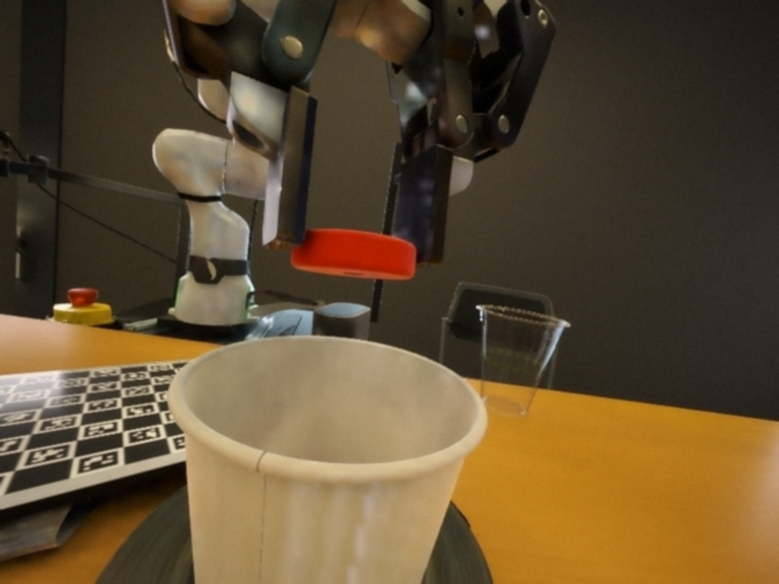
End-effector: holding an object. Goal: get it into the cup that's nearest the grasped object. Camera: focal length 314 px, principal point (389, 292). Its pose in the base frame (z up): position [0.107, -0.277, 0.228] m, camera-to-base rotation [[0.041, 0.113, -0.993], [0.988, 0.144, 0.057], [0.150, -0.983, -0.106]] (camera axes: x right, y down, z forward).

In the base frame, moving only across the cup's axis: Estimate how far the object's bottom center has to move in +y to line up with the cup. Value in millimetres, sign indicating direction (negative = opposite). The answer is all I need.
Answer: +0.6

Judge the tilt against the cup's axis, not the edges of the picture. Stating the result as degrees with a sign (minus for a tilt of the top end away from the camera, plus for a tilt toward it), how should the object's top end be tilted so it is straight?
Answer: +7°

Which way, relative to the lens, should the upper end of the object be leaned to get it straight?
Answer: Toward the lens

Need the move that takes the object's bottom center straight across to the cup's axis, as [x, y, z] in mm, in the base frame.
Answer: [0.3, 0.6, 0.0]

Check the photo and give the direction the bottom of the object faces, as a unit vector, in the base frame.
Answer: [0.12, 0.06, -0.99]

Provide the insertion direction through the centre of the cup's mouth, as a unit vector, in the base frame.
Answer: [0.00, 0.00, -1.00]

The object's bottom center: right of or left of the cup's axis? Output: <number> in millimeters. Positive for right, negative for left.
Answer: -0.6
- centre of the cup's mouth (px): (341, 376)
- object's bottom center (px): (353, 273)
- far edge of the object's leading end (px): (353, 277)
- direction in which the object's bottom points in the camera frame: [-0.09, 1.00, -0.01]
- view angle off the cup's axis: 68 deg
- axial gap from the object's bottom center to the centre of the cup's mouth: 32.7 mm
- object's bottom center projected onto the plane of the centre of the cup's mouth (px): (339, 375)
